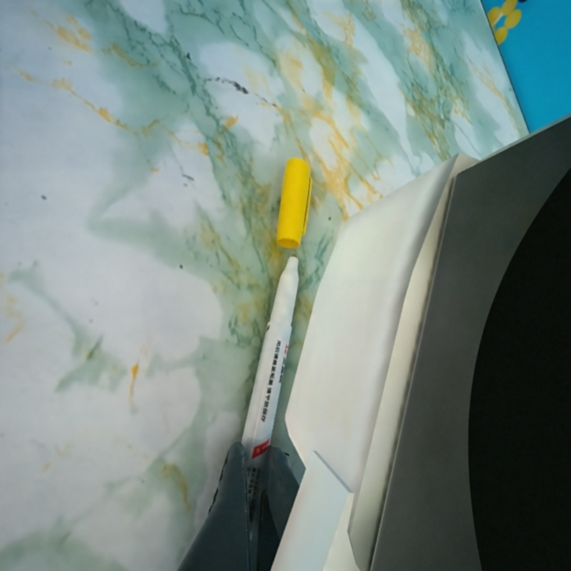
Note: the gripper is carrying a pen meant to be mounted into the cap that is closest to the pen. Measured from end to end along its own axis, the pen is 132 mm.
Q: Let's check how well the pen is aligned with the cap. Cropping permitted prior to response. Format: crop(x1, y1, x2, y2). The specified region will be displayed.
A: crop(260, 210, 370, 320)
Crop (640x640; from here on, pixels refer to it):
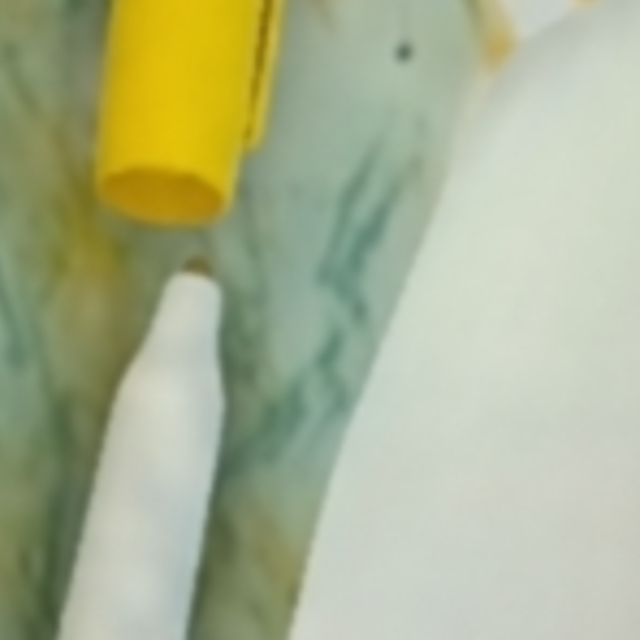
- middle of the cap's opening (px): (162, 197)
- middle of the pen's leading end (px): (200, 256)
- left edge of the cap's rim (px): (101, 189)
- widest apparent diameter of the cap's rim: 121 px
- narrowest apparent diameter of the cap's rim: 52 px
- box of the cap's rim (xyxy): [102, 169, 222, 223]
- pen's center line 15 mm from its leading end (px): (162, 439)
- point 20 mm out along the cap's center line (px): (129, 441)
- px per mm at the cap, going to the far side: 5.6
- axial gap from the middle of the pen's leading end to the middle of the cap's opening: 4.6 mm
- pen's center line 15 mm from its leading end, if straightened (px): (177, 442)
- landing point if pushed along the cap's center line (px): (207, 202)
